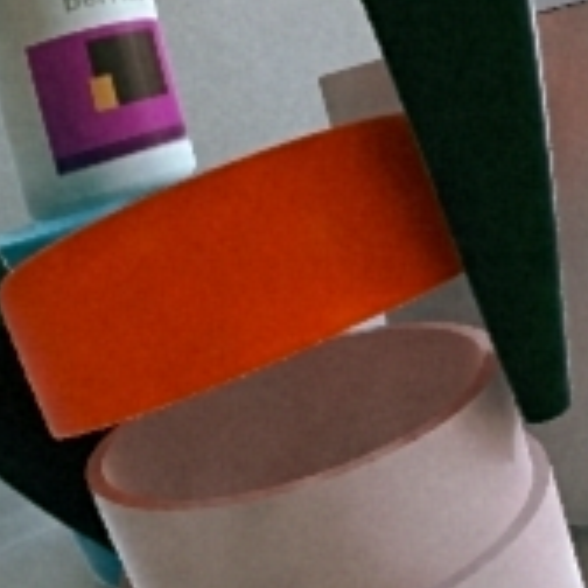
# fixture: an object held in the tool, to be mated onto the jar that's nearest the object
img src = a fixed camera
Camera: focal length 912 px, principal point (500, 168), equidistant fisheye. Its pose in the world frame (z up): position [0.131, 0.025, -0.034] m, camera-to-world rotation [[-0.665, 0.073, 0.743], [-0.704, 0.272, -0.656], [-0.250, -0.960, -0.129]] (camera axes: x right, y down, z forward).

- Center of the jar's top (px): (289, 402)
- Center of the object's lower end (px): (273, 343)
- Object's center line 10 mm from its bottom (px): (239, 263)
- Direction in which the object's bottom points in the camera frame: [0.39, 0.92, -0.02]
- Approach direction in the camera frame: [0.25, 0.96, 0.13]
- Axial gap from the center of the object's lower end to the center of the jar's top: 7.0 mm
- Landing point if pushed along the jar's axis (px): (291, 398)
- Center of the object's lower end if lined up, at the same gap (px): (270, 346)

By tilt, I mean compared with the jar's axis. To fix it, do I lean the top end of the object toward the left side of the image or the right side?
Right side

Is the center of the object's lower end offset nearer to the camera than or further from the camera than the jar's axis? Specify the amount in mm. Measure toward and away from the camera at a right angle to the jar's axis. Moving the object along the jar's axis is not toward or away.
0.9 mm further

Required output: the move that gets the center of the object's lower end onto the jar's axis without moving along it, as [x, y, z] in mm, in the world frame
[-0.7, 0.7, 0.0]

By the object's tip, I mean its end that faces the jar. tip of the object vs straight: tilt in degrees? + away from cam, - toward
-11°

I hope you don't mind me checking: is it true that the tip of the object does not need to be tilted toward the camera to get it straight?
Yes
